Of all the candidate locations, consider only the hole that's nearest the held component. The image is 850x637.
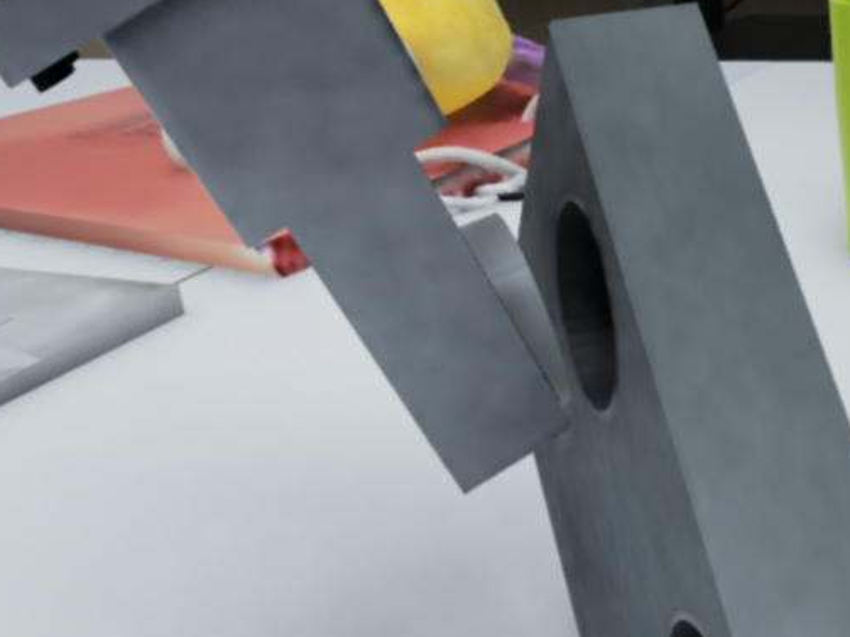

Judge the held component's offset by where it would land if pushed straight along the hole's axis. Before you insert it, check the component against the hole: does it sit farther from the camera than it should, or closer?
Farther

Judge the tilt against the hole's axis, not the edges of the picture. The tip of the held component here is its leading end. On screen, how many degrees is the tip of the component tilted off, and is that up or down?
12°, up

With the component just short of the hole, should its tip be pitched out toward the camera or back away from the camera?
Back away from the camera

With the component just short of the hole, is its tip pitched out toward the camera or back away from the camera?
Out toward the camera

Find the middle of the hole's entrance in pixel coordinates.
[584, 307]

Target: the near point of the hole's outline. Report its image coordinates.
[610, 303]

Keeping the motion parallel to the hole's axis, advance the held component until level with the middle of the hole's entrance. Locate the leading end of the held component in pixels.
[577, 301]

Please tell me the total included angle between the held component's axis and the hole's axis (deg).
13 degrees
